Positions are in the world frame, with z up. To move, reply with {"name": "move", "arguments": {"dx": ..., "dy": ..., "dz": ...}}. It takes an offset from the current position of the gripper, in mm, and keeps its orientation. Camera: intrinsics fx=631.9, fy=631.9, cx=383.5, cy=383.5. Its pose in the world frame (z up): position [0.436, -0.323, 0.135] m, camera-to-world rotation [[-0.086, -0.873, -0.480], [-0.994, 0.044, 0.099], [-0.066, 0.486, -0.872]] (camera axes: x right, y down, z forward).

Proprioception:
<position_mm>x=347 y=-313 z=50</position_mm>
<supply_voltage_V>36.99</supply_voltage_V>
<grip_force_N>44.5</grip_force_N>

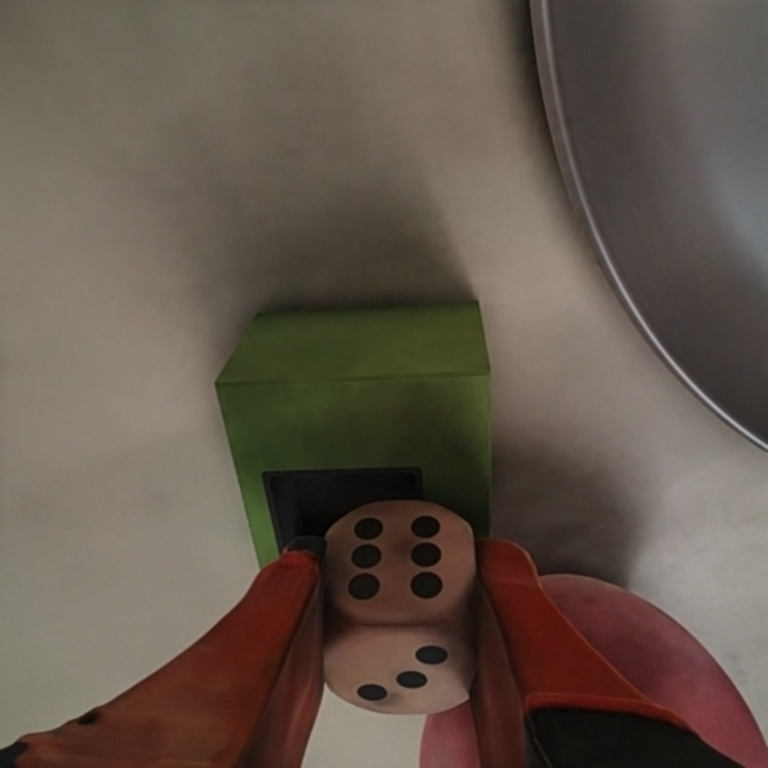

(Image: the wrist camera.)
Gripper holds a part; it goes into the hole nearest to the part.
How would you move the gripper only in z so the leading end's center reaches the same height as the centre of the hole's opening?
{"name": "move", "arguments": {"dx": 0, "dy": 0, "dz": -3}}
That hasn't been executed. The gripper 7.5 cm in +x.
{"name": "move", "arguments": {"dx": 75, "dy": 0, "dz": 0}}
